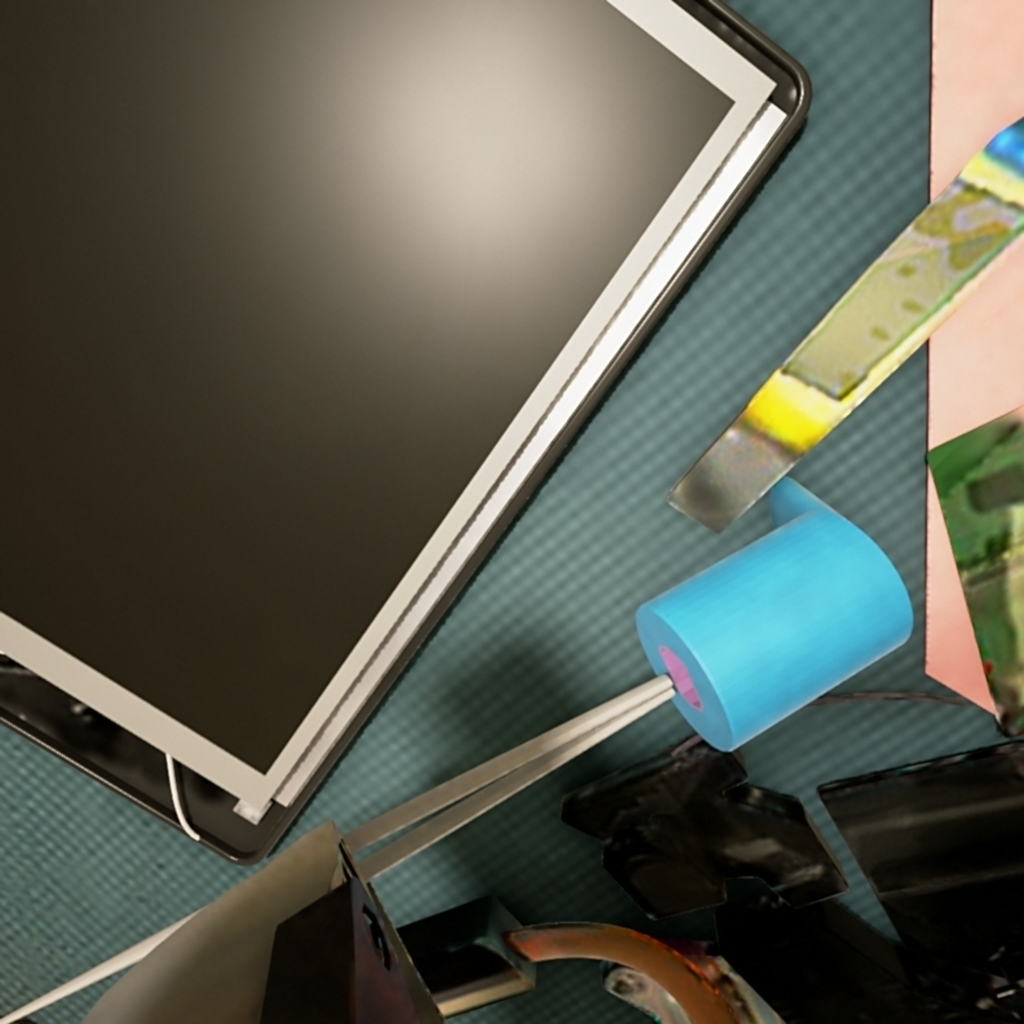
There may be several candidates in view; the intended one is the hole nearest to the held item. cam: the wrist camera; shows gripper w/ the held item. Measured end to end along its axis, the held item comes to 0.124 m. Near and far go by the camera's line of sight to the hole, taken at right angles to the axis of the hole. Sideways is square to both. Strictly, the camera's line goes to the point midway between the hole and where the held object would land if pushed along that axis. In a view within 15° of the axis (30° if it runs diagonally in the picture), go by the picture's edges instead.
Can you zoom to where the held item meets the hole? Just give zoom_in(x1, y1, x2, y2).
zoom_in(510, 580, 750, 820)
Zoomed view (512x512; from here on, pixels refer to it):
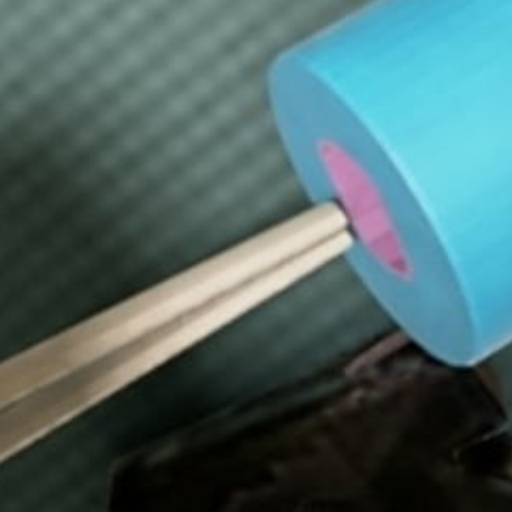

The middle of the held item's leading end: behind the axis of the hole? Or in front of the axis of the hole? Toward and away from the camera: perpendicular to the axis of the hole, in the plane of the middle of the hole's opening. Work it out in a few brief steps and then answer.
Leading end at (341, 222), hole at (364, 209)
Gap along the axis ≈ 3.5 mm
Pushed straight in, it lands at (377, 200)
Its miss has a component of 16.3 px toward the viewer
Scale that way ≈ 3.39 px/mm
Offset = 16.3 / 3.39 = 4.8 mm
Final answer: in front

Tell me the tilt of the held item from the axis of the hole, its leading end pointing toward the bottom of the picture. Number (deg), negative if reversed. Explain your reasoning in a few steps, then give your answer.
Leading end at (341, 222)
20 mm back along its center line: (119, 345)
If it were straight, that would be at (122, 351)
The difference has a component of 6.5 px toward the top of the picture
At about 13.75 px/mm, that's 6.5 / 13.75 = 0.5 mm
Its rear end leans asin(0.5 / 20) = 1° that way, so its leading end points toward the bottom of the picture
Final answer: 1
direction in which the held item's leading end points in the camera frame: [0.89, -0.43, 0.18]
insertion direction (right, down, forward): [0.87, -0.45, 0.18]
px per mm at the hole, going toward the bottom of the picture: 12.8
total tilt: 1 degree
